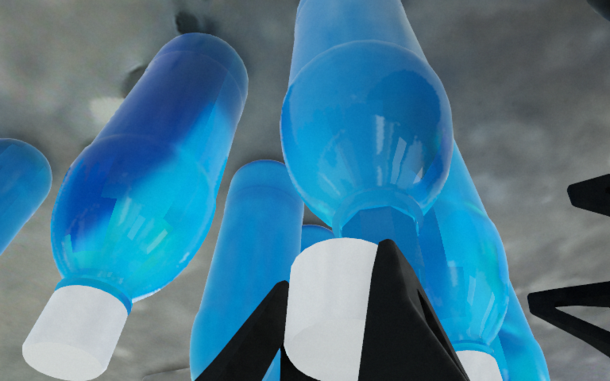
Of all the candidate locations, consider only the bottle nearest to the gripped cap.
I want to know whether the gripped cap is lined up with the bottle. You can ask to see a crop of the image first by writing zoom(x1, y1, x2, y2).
zoom(190, 91, 480, 381)
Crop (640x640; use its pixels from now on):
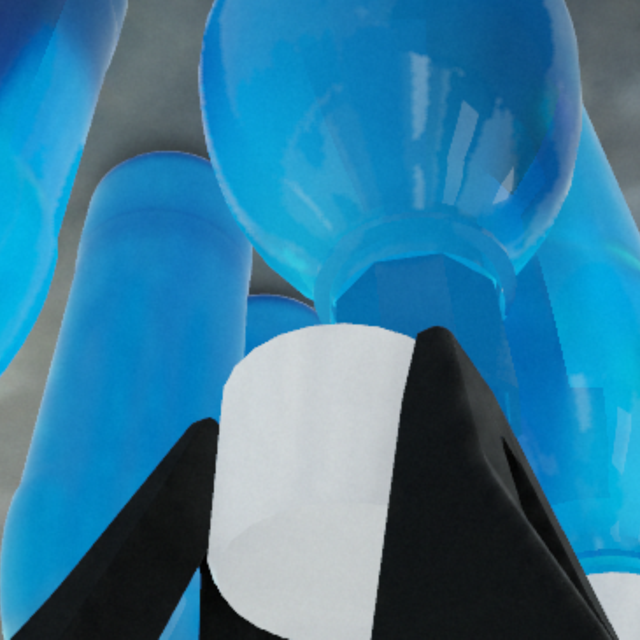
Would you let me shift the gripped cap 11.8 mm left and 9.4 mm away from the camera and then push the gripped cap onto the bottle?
No. That move goes the wrong way. Move the gripped cap 11.8 mm right and 9.4 mm away from the camera. Then slide it straight on.
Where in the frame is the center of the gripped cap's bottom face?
(340, 409)
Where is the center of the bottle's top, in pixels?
(432, 421)
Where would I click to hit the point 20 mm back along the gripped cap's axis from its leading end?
(345, 548)
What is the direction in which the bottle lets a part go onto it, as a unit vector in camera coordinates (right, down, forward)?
[0.03, -0.64, 0.77]
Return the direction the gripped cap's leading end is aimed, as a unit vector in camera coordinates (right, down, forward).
[0.04, -0.62, 0.79]
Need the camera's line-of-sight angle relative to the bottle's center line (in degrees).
52°
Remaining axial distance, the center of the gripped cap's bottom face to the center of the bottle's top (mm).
4.4 mm
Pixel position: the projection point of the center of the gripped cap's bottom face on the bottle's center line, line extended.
(435, 448)
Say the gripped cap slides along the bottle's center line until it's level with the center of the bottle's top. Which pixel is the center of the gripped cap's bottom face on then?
(339, 383)
